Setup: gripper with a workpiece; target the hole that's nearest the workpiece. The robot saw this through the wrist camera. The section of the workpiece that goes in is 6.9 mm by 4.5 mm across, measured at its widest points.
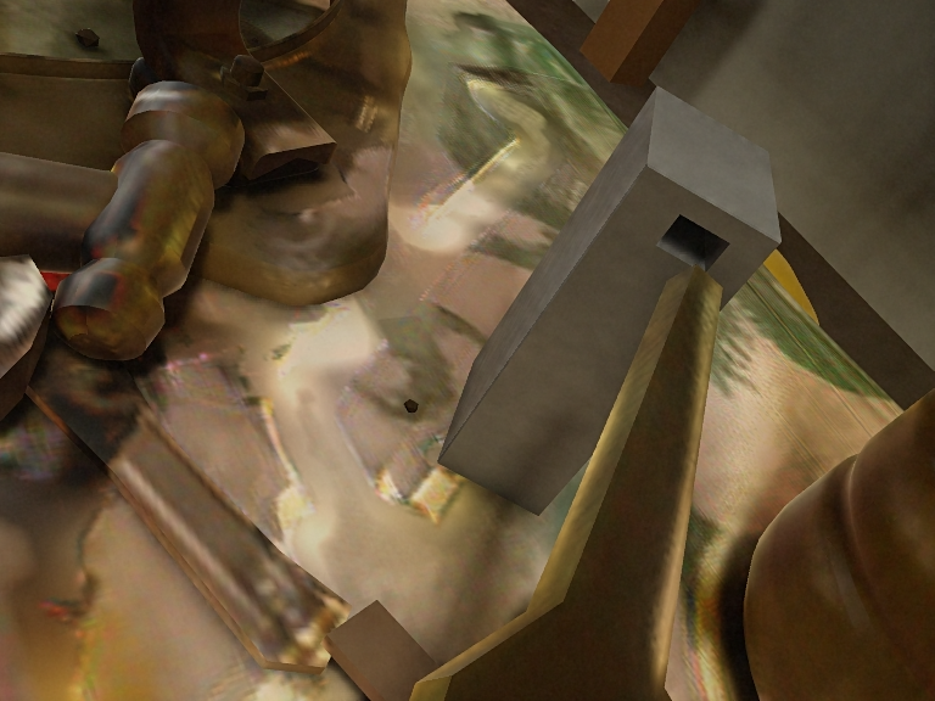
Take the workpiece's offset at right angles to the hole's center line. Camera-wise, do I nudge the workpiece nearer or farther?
farther
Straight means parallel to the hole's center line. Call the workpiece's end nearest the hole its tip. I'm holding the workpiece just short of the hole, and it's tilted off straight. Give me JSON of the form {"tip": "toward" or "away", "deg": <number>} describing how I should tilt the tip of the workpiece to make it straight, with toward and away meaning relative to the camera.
{"tip": "away", "deg": 7}
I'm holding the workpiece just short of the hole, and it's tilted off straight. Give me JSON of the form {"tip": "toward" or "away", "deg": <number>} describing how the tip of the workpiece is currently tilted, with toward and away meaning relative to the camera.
{"tip": "toward", "deg": 7}
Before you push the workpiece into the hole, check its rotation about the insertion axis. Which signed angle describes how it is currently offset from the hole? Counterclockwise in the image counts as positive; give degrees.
-16°
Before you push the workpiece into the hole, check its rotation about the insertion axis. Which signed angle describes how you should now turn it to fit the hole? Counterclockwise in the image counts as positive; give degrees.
+16°
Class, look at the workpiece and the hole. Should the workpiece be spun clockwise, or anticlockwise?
anticlockwise
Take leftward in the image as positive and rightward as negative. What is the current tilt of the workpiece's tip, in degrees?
-8°
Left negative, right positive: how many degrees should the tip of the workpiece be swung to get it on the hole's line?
-8°
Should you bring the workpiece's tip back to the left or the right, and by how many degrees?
The left, 8°
